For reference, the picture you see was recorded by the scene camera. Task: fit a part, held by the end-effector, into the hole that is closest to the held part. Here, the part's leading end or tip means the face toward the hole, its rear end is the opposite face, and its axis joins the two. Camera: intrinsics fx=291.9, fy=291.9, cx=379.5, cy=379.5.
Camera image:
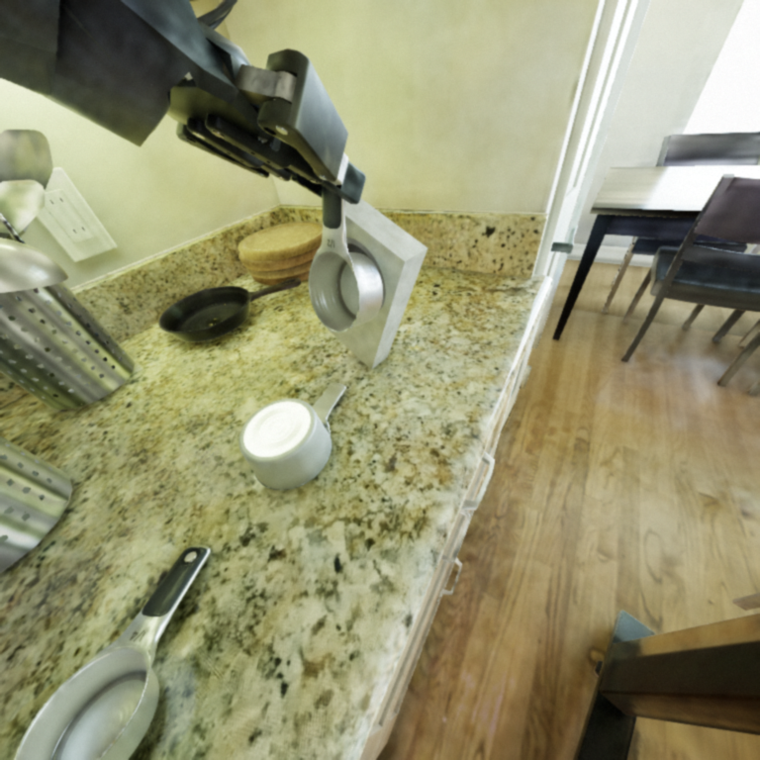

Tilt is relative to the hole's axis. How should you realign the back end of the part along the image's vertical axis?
Tilt it down

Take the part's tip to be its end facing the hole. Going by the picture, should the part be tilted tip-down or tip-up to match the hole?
tip-up

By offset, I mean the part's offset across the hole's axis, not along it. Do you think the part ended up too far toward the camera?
Yes

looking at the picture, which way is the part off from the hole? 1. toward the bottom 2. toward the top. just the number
1

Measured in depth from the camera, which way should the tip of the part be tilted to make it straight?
Toward the camera
